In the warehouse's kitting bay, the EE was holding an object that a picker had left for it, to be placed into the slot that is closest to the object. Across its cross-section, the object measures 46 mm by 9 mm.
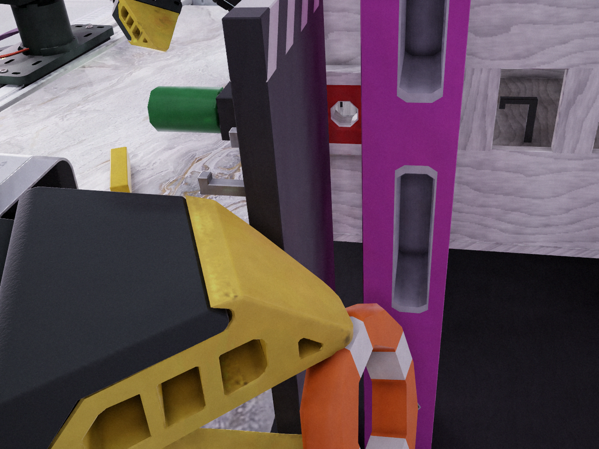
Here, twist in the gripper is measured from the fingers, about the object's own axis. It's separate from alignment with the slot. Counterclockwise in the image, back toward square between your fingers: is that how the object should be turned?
No

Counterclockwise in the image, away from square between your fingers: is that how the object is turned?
Yes

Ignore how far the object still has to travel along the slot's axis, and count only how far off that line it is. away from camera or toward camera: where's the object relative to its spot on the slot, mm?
away from camera, 7.4 mm

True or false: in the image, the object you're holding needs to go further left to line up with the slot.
False

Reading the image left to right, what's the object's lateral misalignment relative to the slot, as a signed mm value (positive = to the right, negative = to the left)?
-3.3 mm

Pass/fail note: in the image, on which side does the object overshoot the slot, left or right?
Left

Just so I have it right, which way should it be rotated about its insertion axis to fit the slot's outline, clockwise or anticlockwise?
Clockwise

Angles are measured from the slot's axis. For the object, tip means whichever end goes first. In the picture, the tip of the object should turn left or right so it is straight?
left

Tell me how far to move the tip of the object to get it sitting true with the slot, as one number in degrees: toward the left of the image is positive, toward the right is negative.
11°
